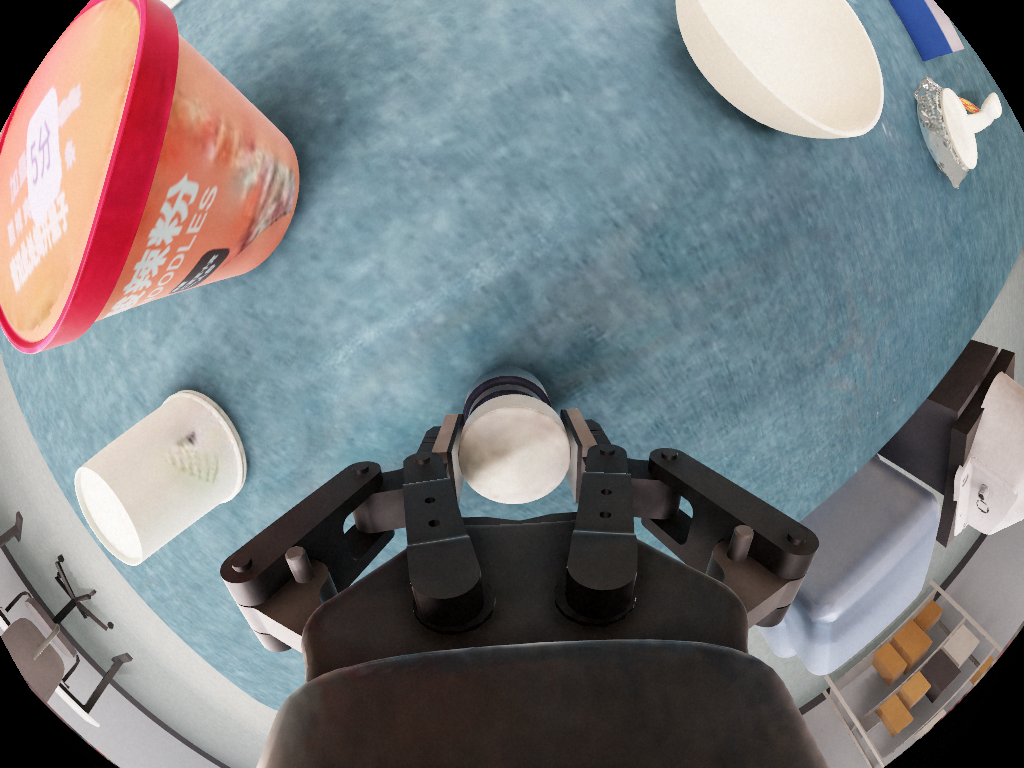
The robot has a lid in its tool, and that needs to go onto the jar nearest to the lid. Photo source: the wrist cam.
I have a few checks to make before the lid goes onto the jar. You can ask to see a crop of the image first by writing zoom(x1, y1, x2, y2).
zoom(440, 350, 590, 500)
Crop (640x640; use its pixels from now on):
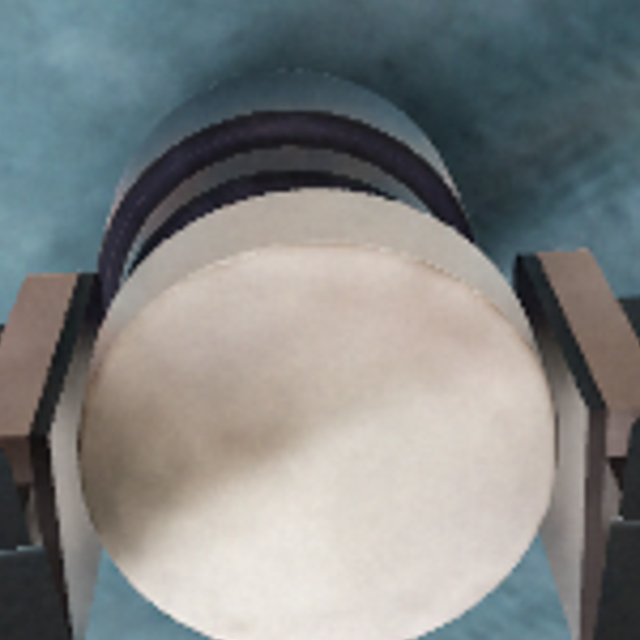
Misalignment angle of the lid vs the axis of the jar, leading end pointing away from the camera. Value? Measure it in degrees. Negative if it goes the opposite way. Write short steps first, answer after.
Leading end at (314, 396)
10 mm back along its center line: (318, 453)
If it were straight, that would be at (320, 446)
The difference has a component of 7.0 px further from the camera
At about 10.68 px/mm, that's 7.0 / 10.68 = 0.7 mm
Its back end leans asin(0.7 / 10) = 4° that way, so its leading end points nearer to the camera
Answer: -4
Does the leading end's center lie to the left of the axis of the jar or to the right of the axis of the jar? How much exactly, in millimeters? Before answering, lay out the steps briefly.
Leading end at (314, 396), jar at (293, 349)
Gap along the axis ≈ 11.1 mm
Pushed straight on, it lands at (309, 347)
Its miss has a component of 16.2 px to the right
Scale that way ≈ 10.54 px/mm
Offset = 16.2 / 10.54 = 1.5 mm
Answer: 1.5 mm right
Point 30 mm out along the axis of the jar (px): (305, 497)
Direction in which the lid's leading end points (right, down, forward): [-0.03, -0.34, 0.94]
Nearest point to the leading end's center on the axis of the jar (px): (297, 397)
